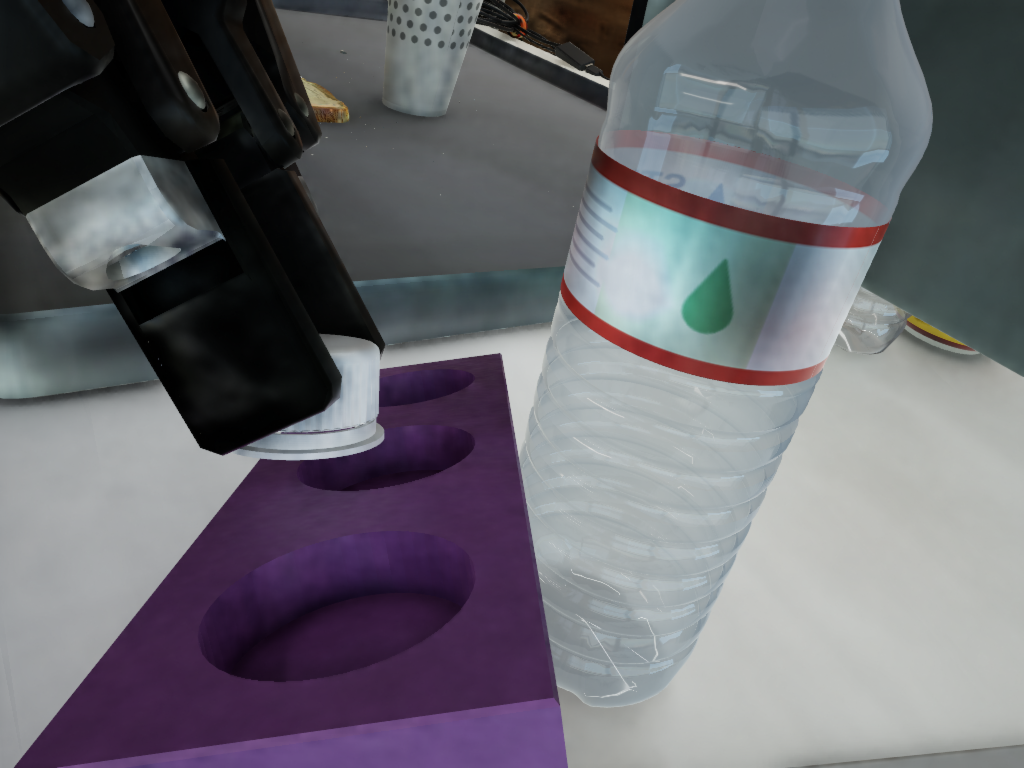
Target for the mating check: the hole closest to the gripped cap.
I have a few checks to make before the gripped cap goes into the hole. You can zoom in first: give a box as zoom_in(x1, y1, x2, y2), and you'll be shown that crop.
zoom_in(0, 168, 600, 768)
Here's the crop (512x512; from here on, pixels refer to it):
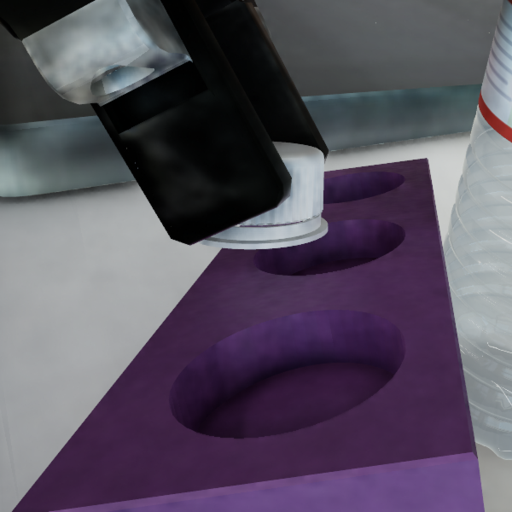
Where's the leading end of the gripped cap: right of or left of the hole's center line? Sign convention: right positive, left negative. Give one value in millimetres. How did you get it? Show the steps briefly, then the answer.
Leading end at [257, 231], hole at [330, 244]
Gap along the axis ≈ 8.5 mm
Pushed straight in, it lands at [265, 271]
Its miss has a component of 68.3 px left
Scale that way ≈ 4.92 px/mm
Offset = 68.3 / 4.92 = 13.9 mm
Answer: -13.9
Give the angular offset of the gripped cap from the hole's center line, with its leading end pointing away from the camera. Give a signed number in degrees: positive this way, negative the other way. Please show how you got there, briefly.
Leading end at [257, 231]
10 mm back along its center line: [257, 181]
If it were straight, that would be at [247, 182]
The difference has a component of 0.2 px away from the camera
At about 1.1 px/mm, that's 0.2 / 1.1 = 0.2 mm
Its back end leans asin(0.2 / 10) = 1° that way, so its leading end points toward the camera
Answer: -1
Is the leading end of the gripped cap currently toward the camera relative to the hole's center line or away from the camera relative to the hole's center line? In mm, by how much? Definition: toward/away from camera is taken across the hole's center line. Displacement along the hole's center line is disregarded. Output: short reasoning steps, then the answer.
Leading end at [257, 231], hole at [330, 244]
Gap along the axis ≈ 8.5 mm
Pushed straight in, it lands at [265, 271]
Its miss has a component of 13.2 px toward the camera
Scale that way ≈ 1.58 px/mm
Offset = 13.2 / 1.58 = 8.4 mm
Answer: toward, 8.4 mm
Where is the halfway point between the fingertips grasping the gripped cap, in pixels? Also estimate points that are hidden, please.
[263, 200]
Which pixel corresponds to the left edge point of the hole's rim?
[252, 260]
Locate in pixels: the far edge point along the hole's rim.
[323, 223]
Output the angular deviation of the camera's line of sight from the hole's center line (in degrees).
71°
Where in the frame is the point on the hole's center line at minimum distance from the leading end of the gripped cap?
[323, 207]
